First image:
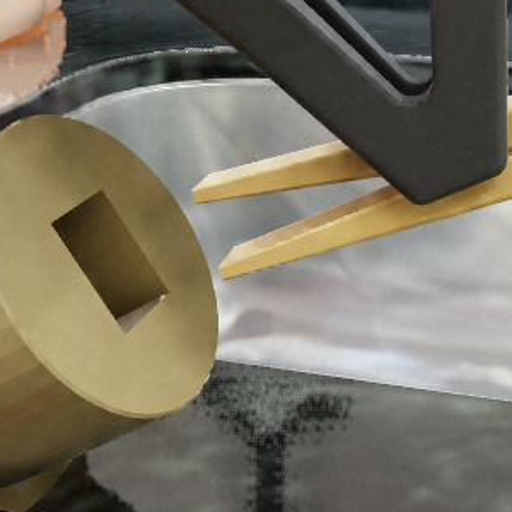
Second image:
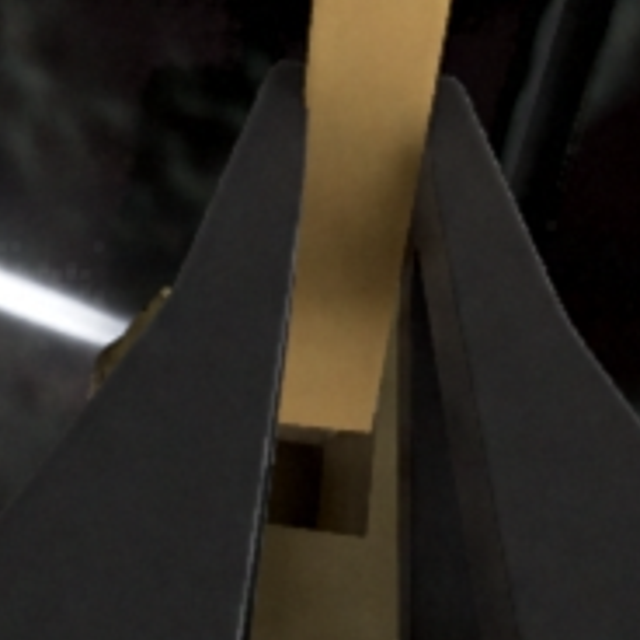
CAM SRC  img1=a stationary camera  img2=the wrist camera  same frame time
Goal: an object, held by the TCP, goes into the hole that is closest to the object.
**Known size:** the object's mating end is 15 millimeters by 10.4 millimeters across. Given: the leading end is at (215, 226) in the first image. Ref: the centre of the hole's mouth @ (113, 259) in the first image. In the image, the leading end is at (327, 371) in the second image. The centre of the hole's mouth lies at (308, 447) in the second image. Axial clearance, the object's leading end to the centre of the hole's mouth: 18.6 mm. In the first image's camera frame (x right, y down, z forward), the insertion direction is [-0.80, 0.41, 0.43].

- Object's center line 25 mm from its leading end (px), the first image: (366, 186)
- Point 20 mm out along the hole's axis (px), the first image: (205, 208)
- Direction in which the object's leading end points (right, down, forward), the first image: [-0.94, 0.24, 0.23]
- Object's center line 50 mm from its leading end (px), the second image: (373, 42)
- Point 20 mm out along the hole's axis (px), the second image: (345, 400)
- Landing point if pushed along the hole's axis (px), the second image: (295, 417)
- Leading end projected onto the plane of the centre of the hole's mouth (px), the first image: (130, 272)
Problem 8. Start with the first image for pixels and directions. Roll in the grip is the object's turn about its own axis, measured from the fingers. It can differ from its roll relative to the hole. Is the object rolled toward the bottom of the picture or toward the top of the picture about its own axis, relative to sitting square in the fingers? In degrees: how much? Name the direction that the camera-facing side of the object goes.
Up, 3°
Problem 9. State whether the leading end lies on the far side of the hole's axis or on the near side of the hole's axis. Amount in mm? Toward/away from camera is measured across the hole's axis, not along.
Far side, 2.4 mm
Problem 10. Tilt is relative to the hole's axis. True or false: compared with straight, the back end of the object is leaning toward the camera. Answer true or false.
false
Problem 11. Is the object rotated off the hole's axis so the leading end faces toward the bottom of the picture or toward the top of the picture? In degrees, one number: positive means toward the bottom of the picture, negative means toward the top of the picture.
-13
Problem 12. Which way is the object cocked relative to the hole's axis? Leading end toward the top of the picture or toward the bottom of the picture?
Up
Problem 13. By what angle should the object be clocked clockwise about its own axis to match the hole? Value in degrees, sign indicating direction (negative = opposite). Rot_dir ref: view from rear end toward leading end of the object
-1
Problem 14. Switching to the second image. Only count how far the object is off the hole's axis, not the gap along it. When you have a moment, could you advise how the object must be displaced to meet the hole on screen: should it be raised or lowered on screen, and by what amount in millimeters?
Lowered, 3.7 mm
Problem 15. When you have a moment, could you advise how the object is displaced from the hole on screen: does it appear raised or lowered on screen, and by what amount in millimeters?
Raised, 3.7 mm
